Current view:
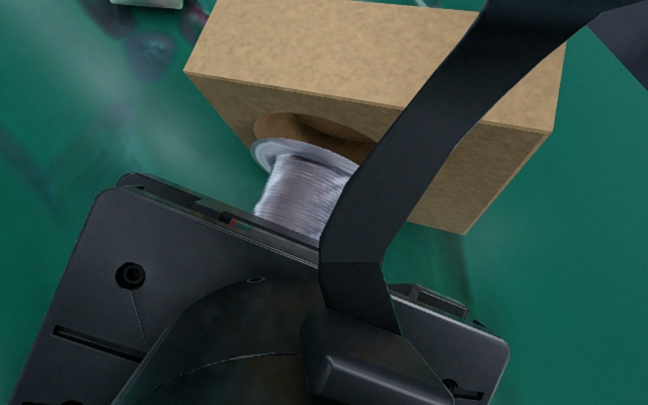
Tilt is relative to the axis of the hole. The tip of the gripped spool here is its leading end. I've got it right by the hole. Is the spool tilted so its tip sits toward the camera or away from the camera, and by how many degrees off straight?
Tip away from the camera, 2°
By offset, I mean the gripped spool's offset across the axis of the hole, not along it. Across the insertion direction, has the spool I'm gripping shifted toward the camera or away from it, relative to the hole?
It has shifted away from the camera.
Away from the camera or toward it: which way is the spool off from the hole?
away
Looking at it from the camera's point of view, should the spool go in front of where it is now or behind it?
front
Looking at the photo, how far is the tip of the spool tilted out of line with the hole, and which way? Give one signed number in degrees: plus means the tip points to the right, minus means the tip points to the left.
3°
